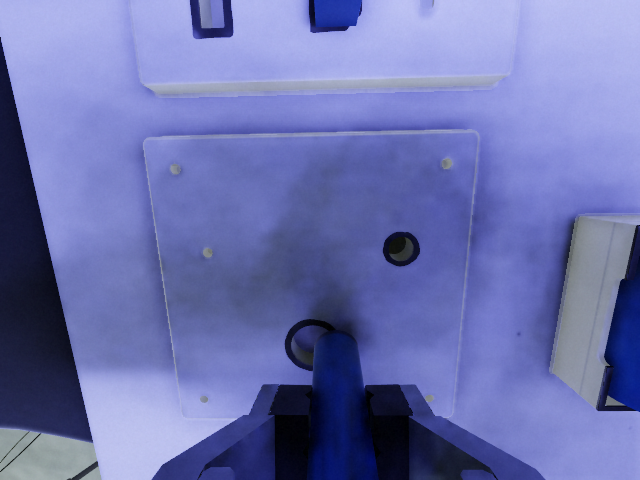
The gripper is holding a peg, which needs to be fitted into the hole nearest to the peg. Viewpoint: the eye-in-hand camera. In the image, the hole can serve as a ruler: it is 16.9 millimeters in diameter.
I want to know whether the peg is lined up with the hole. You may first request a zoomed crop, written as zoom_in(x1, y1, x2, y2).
zoom_in(230, 220, 490, 480)
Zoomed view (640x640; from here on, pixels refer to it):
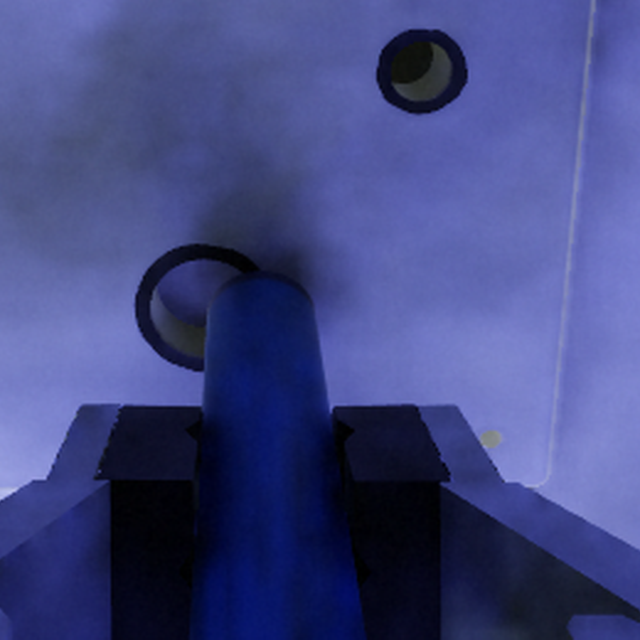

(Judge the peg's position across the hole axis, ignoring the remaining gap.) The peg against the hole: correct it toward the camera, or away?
away

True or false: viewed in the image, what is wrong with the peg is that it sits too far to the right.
True

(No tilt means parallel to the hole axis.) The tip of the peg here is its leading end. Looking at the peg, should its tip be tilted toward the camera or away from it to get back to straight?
away
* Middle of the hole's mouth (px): (205, 309)
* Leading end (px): (260, 313)
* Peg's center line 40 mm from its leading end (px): (273, 603)
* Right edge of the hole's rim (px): (261, 310)
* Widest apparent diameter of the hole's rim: 111 px
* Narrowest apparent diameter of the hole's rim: 98 px
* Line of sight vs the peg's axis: 41°
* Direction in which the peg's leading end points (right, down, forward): [0.02, -0.34, 0.94]
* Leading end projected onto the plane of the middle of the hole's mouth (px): (260, 303)
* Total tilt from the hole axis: 7°
